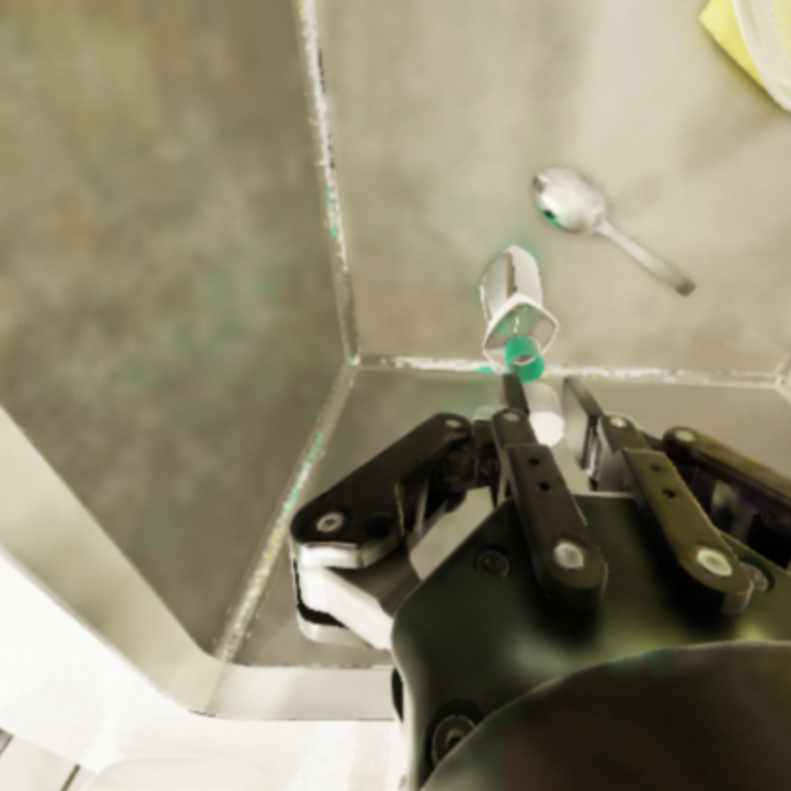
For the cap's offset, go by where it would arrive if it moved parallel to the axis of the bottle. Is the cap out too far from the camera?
No

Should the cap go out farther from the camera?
Yes
